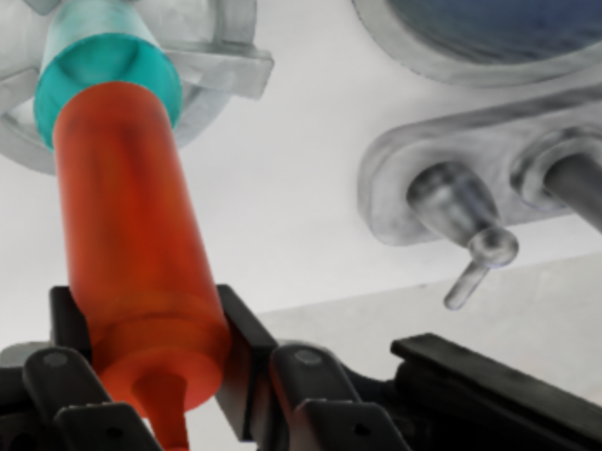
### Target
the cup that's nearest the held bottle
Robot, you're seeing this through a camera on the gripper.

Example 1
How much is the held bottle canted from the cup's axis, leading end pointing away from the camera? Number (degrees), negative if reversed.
-8.2
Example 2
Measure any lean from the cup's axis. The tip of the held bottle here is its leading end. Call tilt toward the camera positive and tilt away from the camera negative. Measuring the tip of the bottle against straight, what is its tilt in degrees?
+8.2°
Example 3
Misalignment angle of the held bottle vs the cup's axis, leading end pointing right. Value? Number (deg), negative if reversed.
-1.0
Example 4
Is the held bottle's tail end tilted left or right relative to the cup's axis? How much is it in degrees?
Right, 1.0°
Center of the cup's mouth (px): (107, 108)
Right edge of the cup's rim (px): (179, 93)
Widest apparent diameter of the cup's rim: 144 px
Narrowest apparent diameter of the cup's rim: 130 px
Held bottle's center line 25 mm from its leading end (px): (120, 180)
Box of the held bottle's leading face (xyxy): [52, 79, 168, 176]
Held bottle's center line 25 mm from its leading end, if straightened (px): (116, 170)
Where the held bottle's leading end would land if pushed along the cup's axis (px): (106, 109)
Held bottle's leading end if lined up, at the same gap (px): (110, 129)
